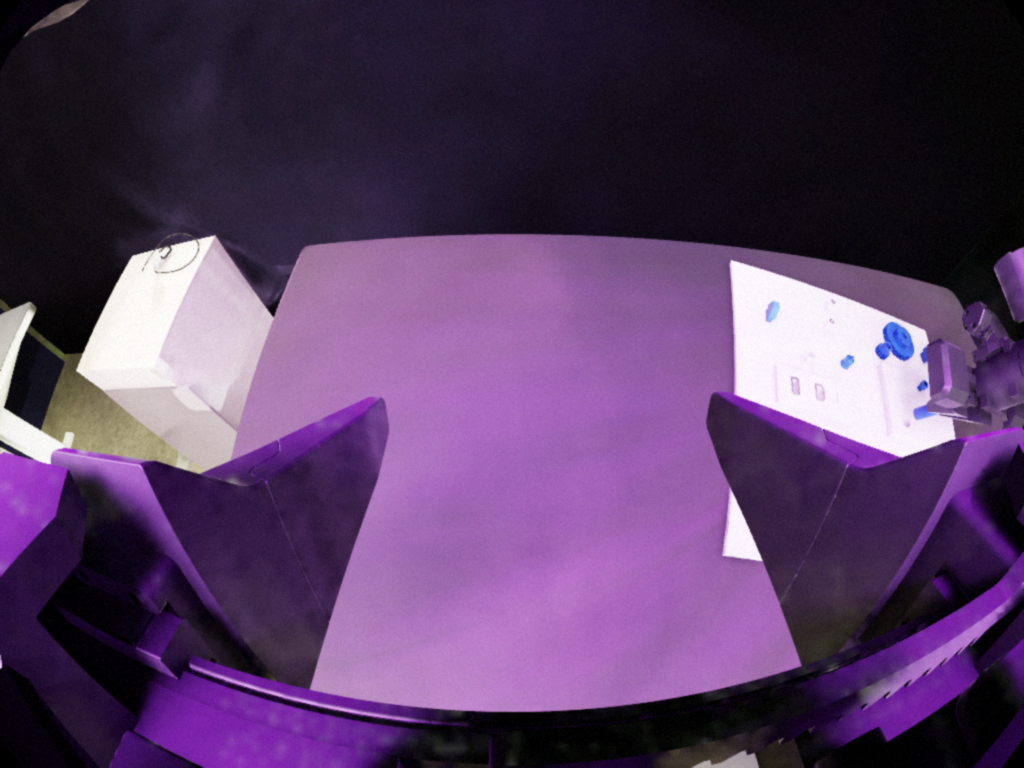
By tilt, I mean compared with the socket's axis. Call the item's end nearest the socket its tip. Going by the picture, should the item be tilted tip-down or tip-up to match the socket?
tip-down
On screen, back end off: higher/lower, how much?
Lower, 12°
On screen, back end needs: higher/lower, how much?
Higher, 12°
